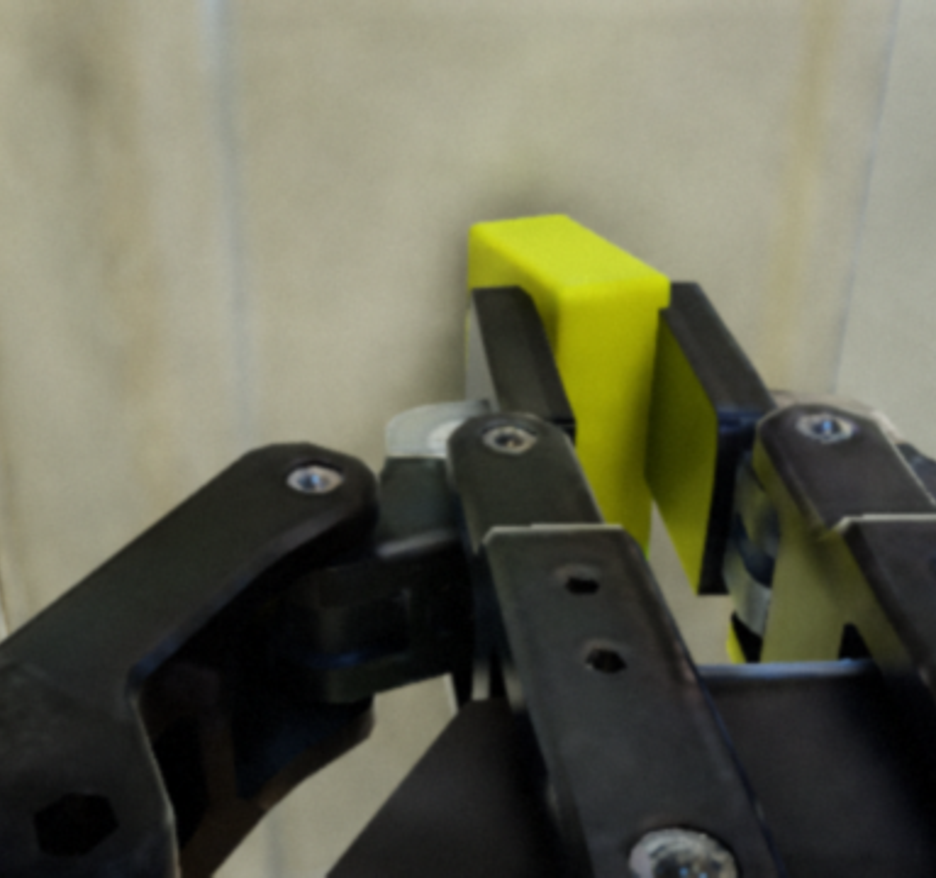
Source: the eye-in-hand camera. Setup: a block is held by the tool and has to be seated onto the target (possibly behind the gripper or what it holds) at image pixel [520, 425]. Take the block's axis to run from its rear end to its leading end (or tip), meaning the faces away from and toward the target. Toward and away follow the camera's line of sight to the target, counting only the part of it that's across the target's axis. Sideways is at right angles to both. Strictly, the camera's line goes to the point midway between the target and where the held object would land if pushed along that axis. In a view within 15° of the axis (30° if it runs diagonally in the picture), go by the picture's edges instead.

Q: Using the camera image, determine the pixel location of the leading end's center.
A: [509, 420]

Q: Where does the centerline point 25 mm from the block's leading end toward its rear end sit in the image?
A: [589, 499]

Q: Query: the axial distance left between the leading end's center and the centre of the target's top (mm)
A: 5.3 mm

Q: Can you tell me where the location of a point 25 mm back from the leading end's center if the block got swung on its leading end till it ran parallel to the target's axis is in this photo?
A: [591, 511]

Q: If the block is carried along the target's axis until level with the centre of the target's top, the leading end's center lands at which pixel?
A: [494, 403]

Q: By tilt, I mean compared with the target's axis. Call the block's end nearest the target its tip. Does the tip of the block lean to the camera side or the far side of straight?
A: It leans to the far side, by 3.6°.

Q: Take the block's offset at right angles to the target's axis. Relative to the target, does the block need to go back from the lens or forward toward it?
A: Back from the lens, 6.0 mm.

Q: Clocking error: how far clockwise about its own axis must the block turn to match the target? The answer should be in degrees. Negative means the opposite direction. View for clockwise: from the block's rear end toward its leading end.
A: -1.4
